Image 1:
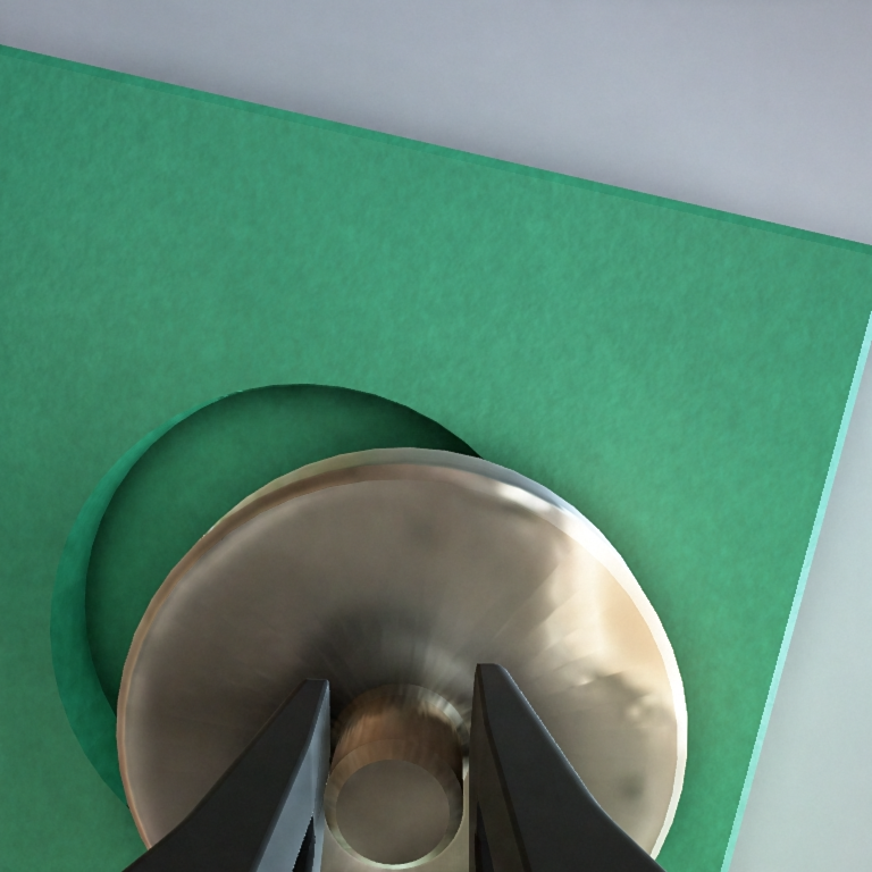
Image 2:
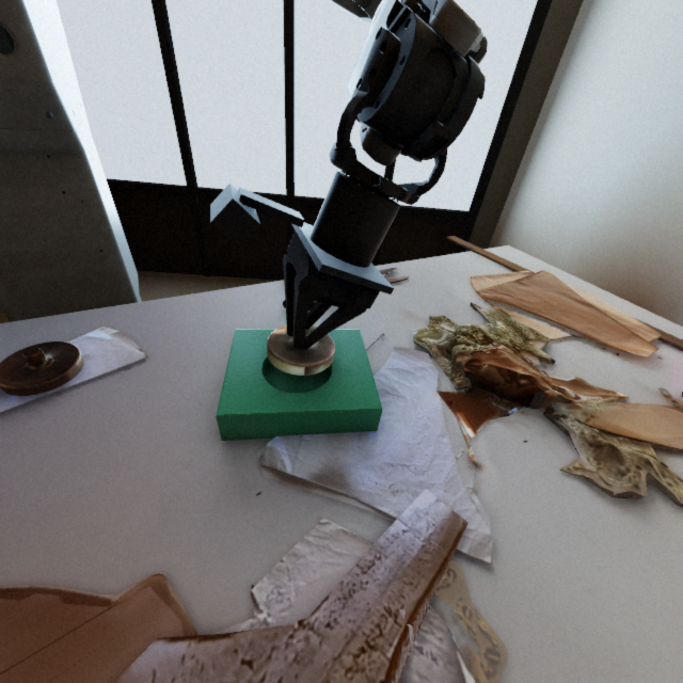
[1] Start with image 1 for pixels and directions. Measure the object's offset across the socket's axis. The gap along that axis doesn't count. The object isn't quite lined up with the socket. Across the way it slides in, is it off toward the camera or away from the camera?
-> away
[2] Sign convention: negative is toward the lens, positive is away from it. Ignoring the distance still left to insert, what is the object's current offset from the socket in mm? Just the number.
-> 3
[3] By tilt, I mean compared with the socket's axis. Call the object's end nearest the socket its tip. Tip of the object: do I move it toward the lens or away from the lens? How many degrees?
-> Away from the lens, 4°
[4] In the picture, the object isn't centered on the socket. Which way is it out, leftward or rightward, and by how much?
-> Rightward, 16 mm
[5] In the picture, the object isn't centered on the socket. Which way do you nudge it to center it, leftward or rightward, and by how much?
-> Leftward, 16 mm
